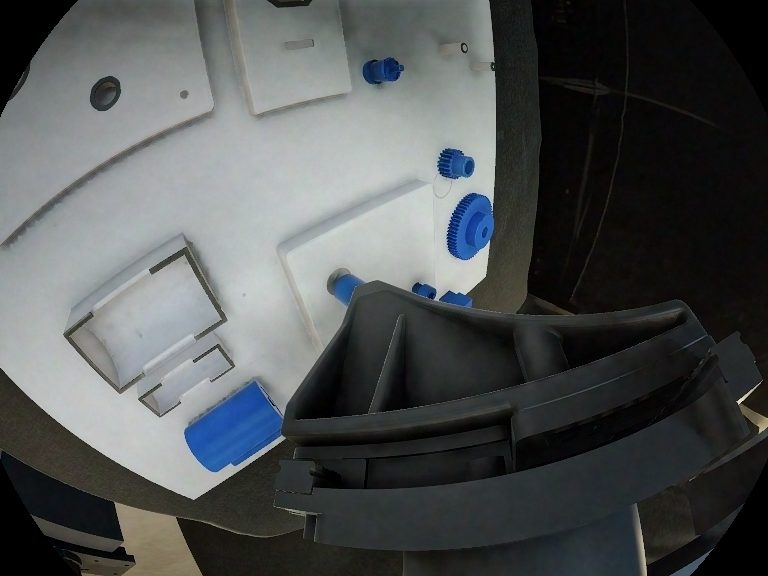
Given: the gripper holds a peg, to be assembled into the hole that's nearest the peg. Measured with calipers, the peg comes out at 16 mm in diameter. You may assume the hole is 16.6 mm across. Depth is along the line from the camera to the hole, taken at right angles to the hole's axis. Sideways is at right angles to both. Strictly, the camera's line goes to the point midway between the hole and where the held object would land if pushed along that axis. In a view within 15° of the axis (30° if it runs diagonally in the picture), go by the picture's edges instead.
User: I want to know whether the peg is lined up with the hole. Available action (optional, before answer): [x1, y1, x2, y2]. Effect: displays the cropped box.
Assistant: [290, 240, 390, 340]
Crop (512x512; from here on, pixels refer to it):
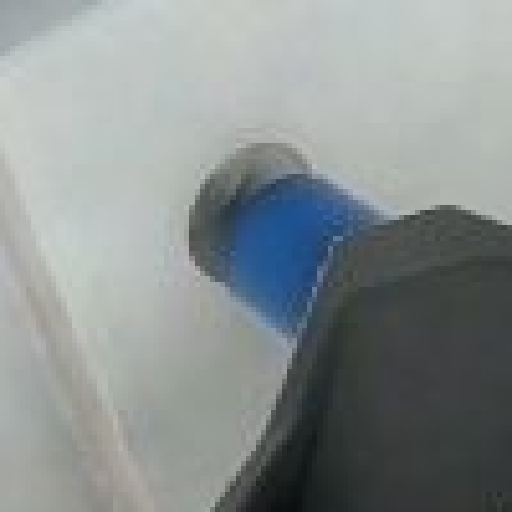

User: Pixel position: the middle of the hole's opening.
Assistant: (253, 214)

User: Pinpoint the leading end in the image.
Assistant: (290, 247)

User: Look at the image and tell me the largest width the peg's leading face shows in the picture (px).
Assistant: 155

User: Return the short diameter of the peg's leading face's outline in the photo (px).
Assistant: 127

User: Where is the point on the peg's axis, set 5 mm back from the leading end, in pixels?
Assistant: (313, 263)

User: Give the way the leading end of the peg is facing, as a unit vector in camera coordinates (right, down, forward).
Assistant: [-0.57, -0.33, 0.75]

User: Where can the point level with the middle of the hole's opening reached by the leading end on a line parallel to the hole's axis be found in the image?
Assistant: (232, 205)

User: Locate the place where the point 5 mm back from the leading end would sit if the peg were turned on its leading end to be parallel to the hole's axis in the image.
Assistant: (319, 268)

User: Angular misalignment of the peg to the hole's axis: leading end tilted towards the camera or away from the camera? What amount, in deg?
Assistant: 10.8° away

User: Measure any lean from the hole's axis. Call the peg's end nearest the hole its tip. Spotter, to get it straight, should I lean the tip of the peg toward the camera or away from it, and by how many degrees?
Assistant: Toward the camera, 10.8°

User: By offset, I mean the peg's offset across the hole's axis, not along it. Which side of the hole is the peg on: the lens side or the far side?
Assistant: the lens side

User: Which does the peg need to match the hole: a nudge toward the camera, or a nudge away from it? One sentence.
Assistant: It needs a nudge away from the camera.
